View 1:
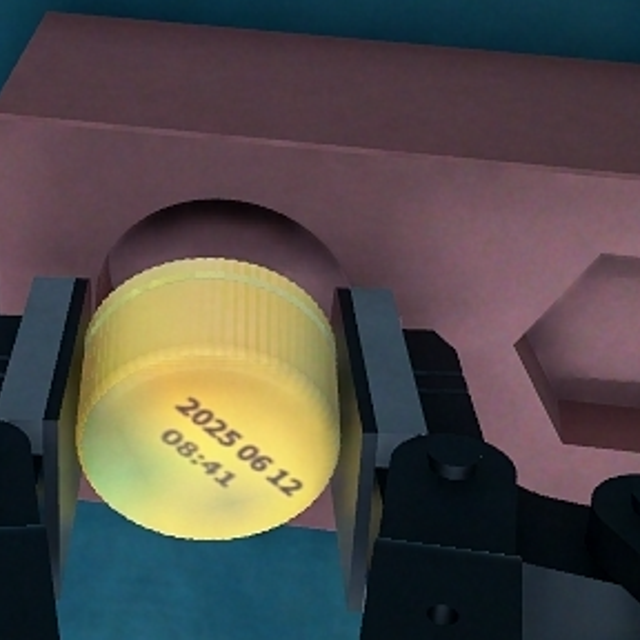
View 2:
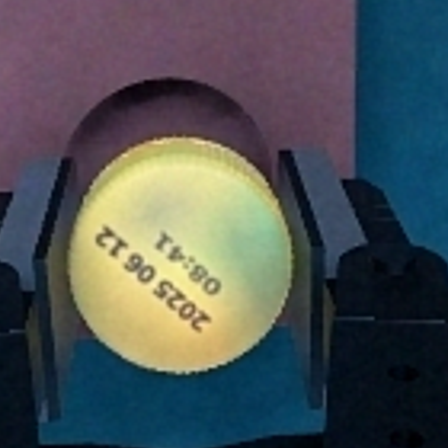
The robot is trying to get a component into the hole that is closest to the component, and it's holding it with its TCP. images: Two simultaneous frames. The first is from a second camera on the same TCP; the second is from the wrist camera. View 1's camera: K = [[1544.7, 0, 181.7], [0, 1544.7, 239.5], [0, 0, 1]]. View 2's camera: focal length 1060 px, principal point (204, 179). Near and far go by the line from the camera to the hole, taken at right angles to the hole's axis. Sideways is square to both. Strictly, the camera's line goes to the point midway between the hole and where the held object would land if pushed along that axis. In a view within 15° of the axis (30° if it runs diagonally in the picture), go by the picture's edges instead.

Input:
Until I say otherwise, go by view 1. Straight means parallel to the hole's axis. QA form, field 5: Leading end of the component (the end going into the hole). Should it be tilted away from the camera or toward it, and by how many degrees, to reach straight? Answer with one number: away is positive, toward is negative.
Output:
5°

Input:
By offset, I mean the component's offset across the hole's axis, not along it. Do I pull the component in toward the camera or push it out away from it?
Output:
Push it out away from the camera, 4.2 mm.

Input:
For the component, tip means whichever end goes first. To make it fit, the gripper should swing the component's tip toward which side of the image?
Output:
Right
